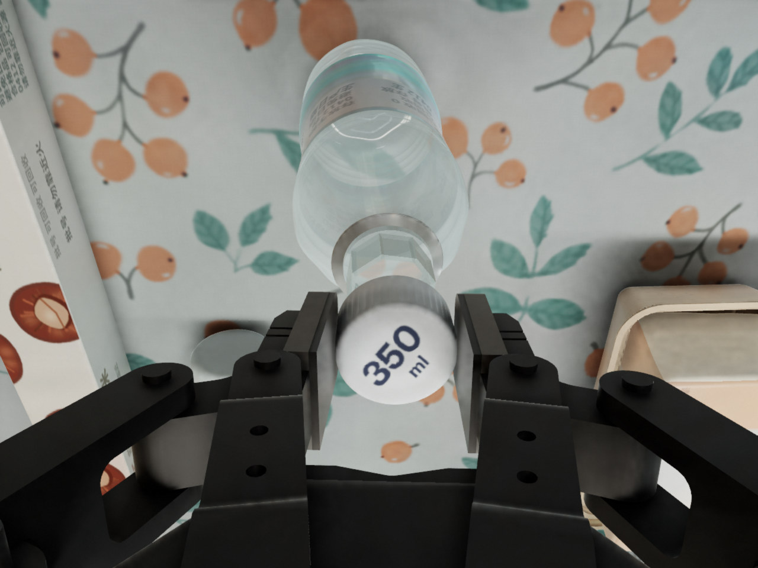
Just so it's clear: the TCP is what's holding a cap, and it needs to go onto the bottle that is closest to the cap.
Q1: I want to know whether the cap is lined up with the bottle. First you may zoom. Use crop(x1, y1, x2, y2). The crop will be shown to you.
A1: crop(310, 210, 480, 380)
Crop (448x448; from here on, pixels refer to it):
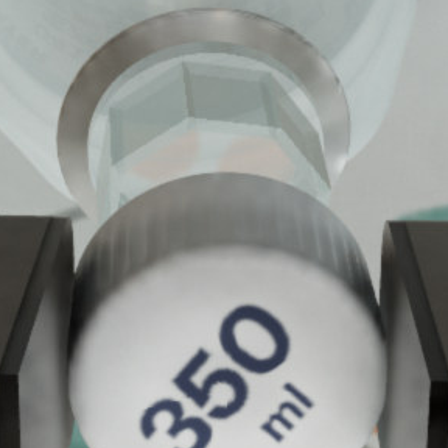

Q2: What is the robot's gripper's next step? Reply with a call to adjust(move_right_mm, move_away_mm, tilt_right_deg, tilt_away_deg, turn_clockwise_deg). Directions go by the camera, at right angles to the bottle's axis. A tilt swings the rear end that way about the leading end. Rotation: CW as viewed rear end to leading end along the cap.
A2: adjust(0.4, -2.6, 1, 7, 0)

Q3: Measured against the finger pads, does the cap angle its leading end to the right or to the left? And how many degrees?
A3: Left, 4°
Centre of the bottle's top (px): (213, 216)
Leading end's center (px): (221, 306)
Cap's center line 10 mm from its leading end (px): (226, 362)
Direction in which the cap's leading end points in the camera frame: [-0.03, -0.46, 0.89]
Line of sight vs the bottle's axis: 35°
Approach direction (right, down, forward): [-0.06, -0.56, 0.82]
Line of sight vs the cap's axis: 31°
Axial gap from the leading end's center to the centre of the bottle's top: 0.0115 m
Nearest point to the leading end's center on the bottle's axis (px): (222, 284)
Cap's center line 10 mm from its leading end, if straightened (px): (229, 372)
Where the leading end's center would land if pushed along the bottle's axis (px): (212, 237)
